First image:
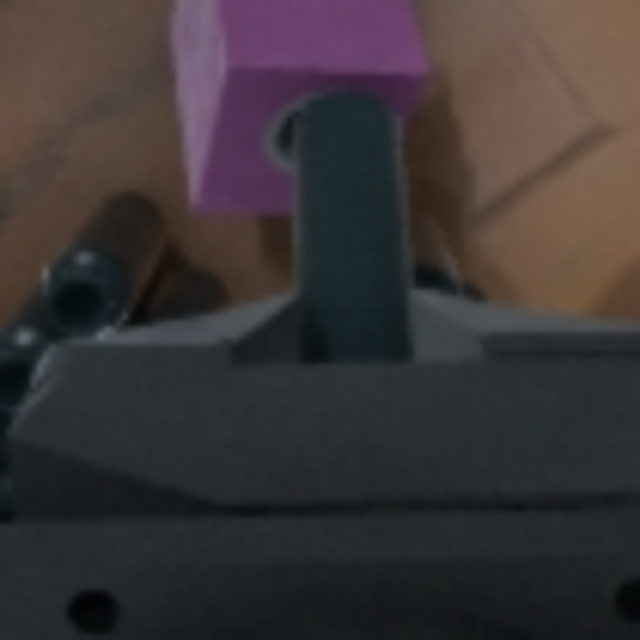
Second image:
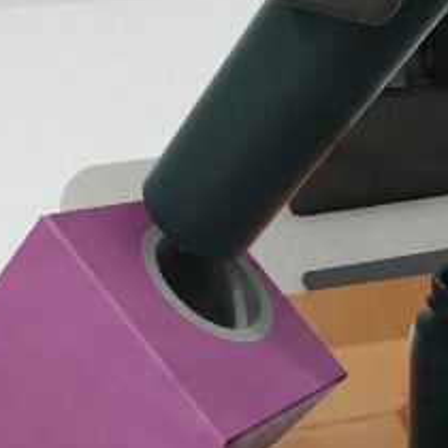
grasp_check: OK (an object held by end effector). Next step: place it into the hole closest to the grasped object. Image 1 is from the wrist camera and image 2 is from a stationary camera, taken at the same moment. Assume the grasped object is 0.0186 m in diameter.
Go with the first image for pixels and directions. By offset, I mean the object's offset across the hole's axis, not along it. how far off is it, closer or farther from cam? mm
closer, 7.8 mm

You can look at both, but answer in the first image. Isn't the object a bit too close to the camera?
Yes

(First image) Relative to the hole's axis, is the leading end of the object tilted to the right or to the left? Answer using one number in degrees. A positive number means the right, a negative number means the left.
7.7

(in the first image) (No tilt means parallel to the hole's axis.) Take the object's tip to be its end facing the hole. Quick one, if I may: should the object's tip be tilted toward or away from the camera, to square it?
Toward

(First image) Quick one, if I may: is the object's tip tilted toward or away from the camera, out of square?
Away
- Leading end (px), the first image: (346, 124)
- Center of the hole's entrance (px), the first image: (328, 135)
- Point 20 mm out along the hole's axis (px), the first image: (346, 221)
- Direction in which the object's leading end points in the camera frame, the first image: [-0.02, -0.79, 0.61]
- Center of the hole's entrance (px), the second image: (210, 279)
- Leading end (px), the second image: (196, 216)
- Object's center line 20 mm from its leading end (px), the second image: (263, 125)
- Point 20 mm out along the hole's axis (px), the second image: (288, 192)
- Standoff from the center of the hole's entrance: 5.0 mm
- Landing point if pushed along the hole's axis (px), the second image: (178, 237)
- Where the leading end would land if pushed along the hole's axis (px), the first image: (342, 103)

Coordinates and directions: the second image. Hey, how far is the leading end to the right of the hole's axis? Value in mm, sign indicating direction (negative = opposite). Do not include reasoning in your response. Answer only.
-7.9
